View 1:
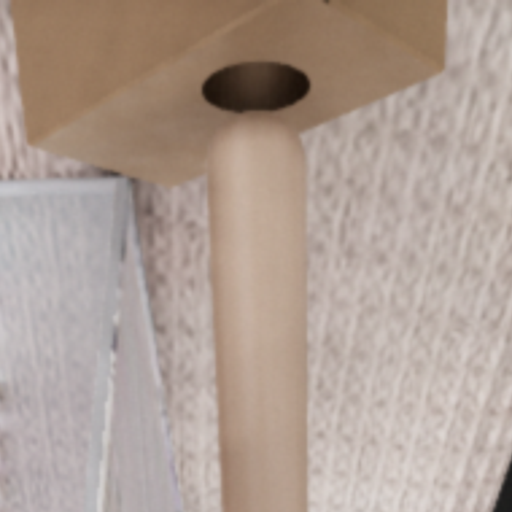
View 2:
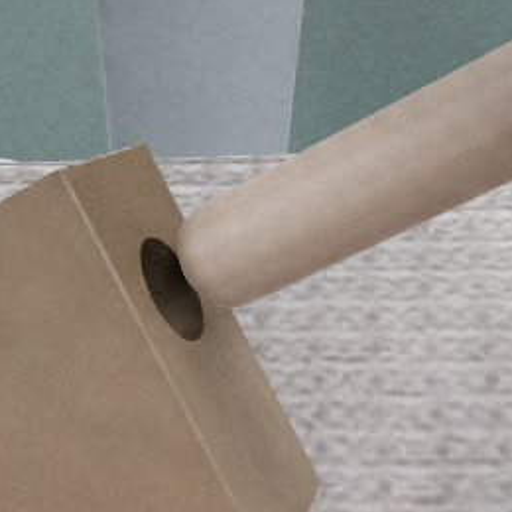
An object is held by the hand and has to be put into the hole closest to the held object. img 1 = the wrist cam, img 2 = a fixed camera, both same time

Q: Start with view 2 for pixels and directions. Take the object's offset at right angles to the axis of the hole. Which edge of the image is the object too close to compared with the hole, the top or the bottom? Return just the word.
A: top
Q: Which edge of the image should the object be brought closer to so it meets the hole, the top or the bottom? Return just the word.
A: bottom
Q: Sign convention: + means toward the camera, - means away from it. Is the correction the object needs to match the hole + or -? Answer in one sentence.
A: The correction is -.
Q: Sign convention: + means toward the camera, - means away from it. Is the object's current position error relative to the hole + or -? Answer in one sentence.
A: The error is +.
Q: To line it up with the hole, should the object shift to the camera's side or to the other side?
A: the other side
